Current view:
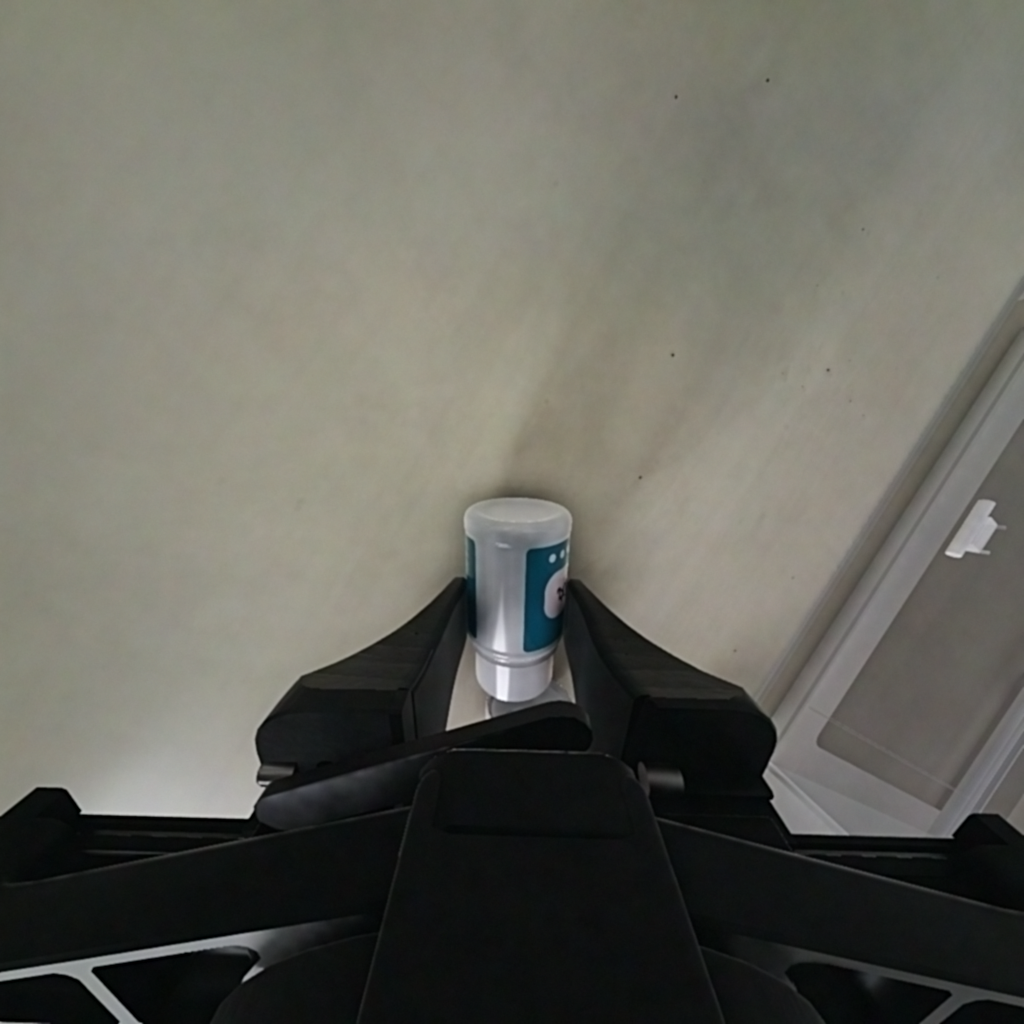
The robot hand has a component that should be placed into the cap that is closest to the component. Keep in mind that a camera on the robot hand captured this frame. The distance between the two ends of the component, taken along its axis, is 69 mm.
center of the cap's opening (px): [529, 701]
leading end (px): [514, 669]
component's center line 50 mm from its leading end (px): [516, 557]
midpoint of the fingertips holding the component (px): [515, 597]
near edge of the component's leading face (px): [512, 701]
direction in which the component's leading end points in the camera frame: [-0.02, 0.96, 0.27]
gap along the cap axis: 13.3 mm
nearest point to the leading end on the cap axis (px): [530, 672]
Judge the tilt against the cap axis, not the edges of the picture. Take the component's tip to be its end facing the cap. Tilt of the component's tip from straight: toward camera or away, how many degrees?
Away, 7°
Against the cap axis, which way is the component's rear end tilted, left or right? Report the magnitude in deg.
0°
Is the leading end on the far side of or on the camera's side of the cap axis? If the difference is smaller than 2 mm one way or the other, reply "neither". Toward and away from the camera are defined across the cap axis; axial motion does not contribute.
neither
